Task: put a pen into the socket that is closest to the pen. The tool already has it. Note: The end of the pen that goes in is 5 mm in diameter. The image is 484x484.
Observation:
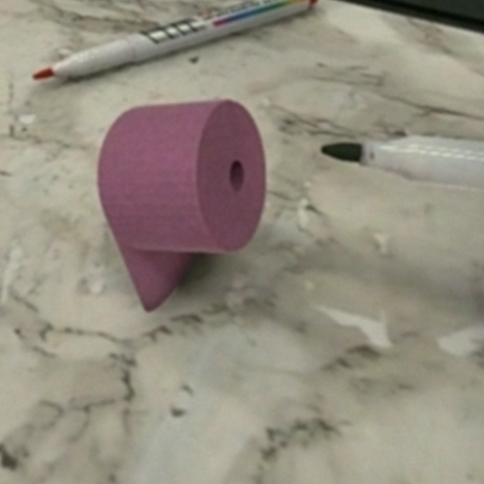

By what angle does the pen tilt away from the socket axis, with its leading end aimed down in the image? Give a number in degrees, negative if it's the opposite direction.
-8
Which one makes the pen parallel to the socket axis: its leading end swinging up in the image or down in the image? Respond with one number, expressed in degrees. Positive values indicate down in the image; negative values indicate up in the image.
+8
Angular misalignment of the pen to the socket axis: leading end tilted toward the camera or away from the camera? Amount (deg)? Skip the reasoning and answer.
17 degrees toward
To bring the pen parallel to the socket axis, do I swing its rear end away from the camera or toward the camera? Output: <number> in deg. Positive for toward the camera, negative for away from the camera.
+17
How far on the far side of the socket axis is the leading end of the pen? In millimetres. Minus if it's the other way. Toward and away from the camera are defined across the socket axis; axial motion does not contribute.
-4.8
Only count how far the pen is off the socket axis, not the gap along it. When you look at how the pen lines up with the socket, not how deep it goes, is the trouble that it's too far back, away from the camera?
No
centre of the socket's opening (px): (237, 175)
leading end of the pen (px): (320, 149)
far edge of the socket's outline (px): (244, 175)
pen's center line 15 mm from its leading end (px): (407, 158)
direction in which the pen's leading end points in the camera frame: [-0.99, -0.11, 0.01]
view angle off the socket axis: 63 degrees
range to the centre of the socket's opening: 8.5 cm
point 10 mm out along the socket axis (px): (284, 175)
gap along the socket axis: 18.4 mm
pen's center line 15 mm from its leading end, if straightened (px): (410, 145)
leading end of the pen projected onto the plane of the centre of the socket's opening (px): (224, 152)
